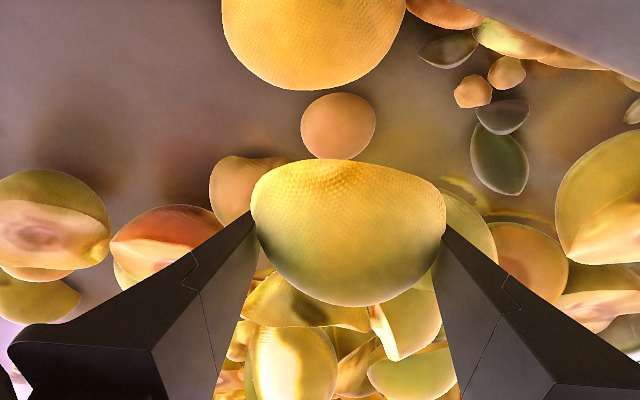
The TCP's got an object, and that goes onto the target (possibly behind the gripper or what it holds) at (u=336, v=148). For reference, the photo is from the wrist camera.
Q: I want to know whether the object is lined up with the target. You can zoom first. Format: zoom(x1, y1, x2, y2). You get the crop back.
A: zoom(240, 50, 570, 380)
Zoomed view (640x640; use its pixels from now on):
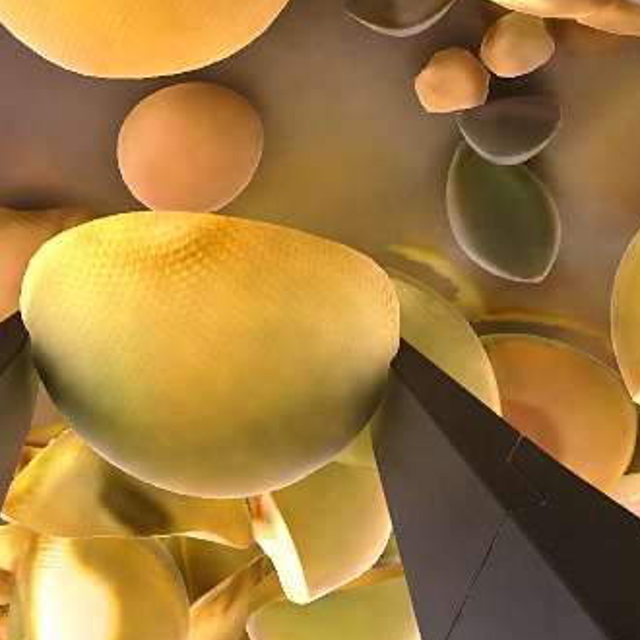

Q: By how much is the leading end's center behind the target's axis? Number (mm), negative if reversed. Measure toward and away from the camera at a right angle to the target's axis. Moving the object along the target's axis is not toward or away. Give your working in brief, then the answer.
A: Leading end at (205, 311), target at (187, 191)
Gap along the axis ≈ 34.7 mm
Pushed straight on, it lands at (209, 170)
Its miss has a component of 21.9 px toward the viewer
Scale that way ≈ 3.53 px/mm
Offset = 21.9 / 3.53 = 6.2 mm
So: -6.2

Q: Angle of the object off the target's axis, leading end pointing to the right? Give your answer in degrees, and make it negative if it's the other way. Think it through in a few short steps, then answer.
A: Leading end at (205, 311)
30 mm back along its center line: (199, 475)
If it were straight, that would be at (201, 470)
The difference has a component of 2.1 px to the left
At about 6.52 px/mm, that's 2.1 / 6.52 = 0.3 mm
Its rear end leans asin(0.3 / 30) = 1° that way, so its leading end points to the right
So: 1

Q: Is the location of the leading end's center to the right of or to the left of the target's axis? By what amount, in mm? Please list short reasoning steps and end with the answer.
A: Leading end at (205, 311), target at (187, 191)
Gap along the axis ≈ 34.7 mm
Pushed straight on, it lands at (209, 170)
Its miss has a component of 21.0 px to the right
Scale that way ≈ 4.97 px/mm
Offset = 21.0 / 4.97 = 4.2 mm
So: 4.2 mm right

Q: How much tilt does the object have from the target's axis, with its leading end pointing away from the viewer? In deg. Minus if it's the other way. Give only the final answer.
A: -4

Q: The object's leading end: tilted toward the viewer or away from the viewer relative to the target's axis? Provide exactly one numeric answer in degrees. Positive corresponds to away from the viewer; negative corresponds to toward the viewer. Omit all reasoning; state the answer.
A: -4
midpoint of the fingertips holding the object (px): (209, 335)
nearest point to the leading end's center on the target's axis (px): (181, 331)
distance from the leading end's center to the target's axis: 7.5 mm
